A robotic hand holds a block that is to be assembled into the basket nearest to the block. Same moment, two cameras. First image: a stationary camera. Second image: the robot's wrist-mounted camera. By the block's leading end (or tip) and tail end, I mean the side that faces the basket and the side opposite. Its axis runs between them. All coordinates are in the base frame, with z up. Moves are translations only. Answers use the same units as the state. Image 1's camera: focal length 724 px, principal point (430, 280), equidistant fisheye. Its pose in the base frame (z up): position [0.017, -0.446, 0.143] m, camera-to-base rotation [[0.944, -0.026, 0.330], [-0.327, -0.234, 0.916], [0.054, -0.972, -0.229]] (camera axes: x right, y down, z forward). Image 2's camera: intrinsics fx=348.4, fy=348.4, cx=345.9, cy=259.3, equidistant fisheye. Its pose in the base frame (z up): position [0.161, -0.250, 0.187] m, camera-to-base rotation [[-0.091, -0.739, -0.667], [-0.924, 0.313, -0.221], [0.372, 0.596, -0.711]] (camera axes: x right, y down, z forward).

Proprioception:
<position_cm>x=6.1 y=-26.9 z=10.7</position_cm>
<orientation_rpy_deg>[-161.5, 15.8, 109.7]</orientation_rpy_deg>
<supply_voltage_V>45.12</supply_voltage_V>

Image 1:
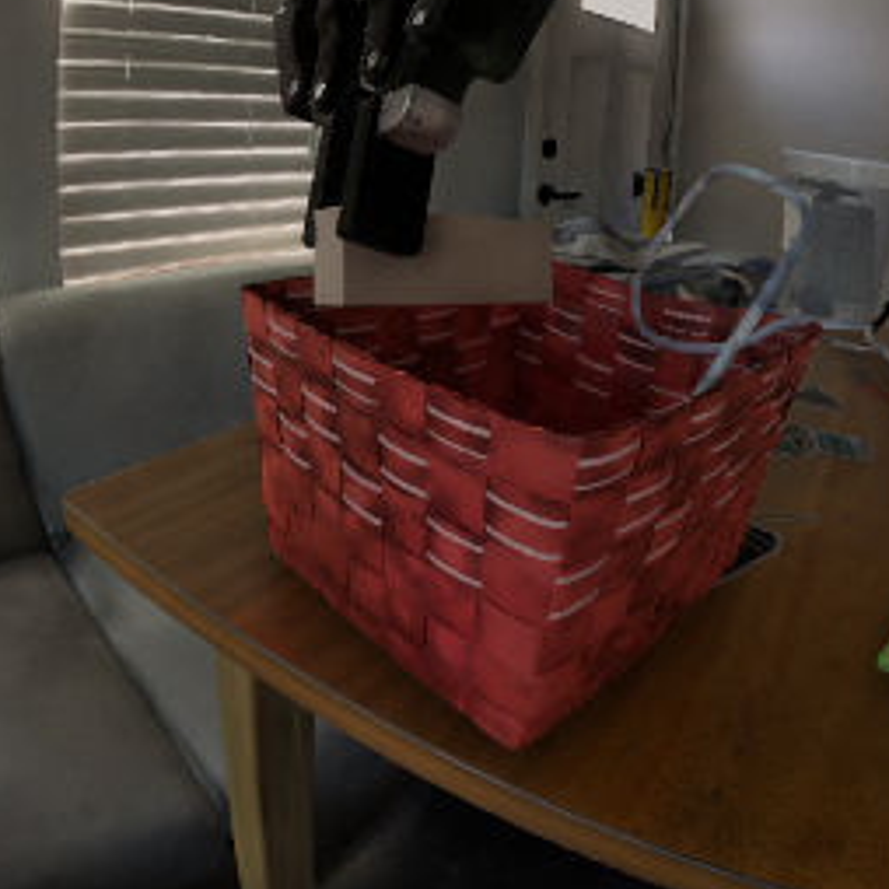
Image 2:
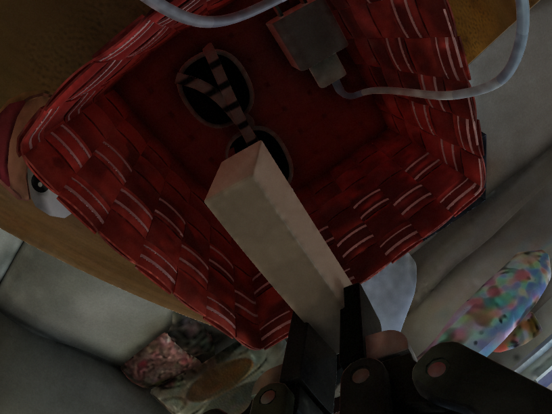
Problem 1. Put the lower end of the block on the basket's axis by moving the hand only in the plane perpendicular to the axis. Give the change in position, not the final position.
x=2.7 y=-0.7 z=0.0
